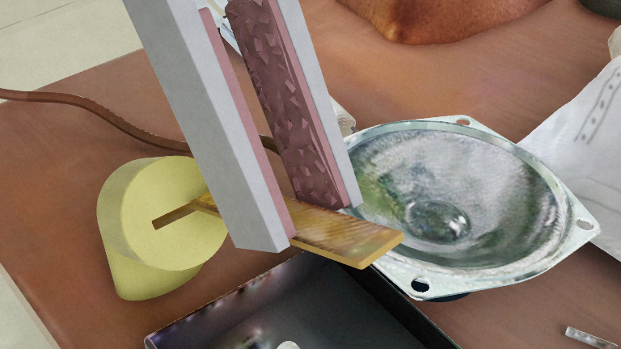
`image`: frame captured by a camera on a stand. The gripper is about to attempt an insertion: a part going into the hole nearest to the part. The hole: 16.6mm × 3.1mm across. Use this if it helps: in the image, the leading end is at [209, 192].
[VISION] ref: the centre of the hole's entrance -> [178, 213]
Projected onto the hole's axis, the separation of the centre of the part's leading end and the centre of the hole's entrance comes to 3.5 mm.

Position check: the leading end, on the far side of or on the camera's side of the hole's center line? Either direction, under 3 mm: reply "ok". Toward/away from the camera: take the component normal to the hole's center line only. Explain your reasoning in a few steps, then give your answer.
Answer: Leading end at [209, 192], hole at [178, 213]
Gap along the axis ≈ 3.5 mm
Pushed straight in, it lands at [204, 192]
Its miss has a component of 24.0 px away from the camera
Scale that way ≈ 3.23 px/mm
Offset = 24.0 / 3.23 = 7.4 mm
=> Far side
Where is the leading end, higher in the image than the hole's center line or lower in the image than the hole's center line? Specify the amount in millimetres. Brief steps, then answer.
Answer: Leading end at [209, 192], hole at [178, 213]
Gap along the axis ≈ 3.5 mm
Pushed straight in, it lands at [204, 192]
Its miss has a component of 23.4 px up in the image
Scale that way ≈ 3.4 px/mm
Offset = 23.4 / 3.4 = 6.9 mm
=> Higher, 6.9 mm
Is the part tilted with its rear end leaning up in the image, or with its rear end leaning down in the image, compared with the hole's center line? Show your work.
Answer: Leading end at [209, 192]
50 mm back along its center line: [316, 227]
If it were straight, that would be at [291, 196]
The difference has a component of 27.9 px down in the image
At about 4.3 px/mm, that's 27.9 / 4.3 = 6.5 mm
Its rear end leans asin(6.5 / 50) = 7° that way, so its leading end points up in the image
=> Down
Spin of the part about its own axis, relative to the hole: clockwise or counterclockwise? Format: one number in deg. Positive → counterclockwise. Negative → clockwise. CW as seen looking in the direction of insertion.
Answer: +1
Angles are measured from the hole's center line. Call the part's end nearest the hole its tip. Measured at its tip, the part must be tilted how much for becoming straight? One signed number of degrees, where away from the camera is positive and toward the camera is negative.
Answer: +9°
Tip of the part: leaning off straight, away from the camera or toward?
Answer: Toward
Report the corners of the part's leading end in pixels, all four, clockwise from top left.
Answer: [186, 200], [229, 178], [231, 184], [188, 206]
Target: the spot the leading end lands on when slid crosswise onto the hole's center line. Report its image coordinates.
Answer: [182, 214]
